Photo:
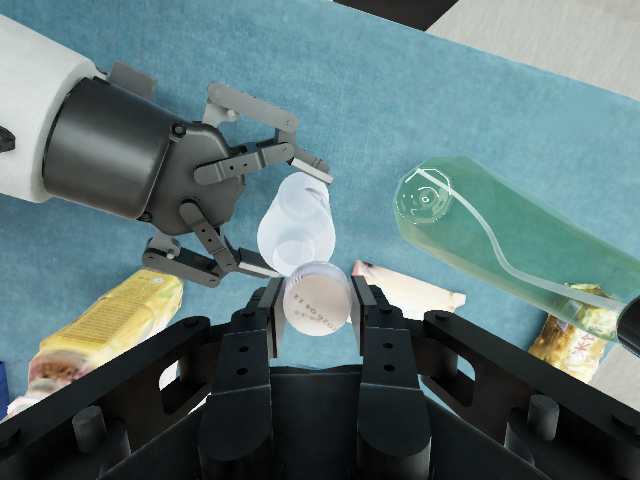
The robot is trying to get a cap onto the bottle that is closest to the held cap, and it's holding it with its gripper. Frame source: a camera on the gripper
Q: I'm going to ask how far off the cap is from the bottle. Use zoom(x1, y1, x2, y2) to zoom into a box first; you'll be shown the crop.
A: zoom(230, 200, 390, 360)
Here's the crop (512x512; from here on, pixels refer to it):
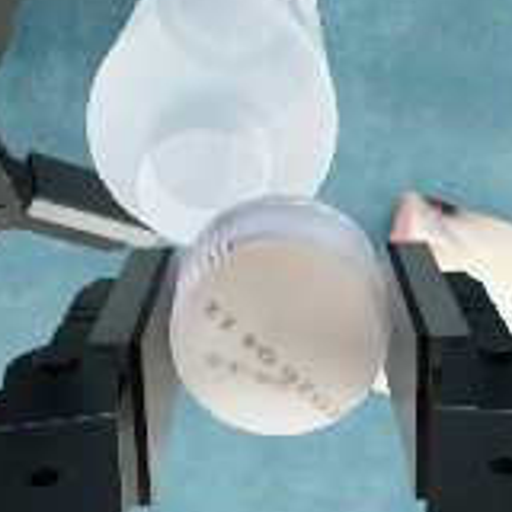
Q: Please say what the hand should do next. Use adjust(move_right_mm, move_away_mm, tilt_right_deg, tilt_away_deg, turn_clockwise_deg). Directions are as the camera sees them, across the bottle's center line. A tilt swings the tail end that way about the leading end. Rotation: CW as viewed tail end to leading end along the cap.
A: adjust(-14.5, -3.0, 1, 7, 0)
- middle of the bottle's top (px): (202, 190)
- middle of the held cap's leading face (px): (280, 291)
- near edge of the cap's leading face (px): (286, 193)
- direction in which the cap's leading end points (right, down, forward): [-0.01, -0.21, 0.98]
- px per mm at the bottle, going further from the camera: 4.8
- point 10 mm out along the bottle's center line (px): (199, 212)
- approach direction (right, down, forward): [-0.03, -0.33, 0.94]
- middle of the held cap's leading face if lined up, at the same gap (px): (190, 271)
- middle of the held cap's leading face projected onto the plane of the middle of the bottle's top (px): (277, 208)
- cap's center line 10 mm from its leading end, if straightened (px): (281, 324)
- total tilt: 7 deg
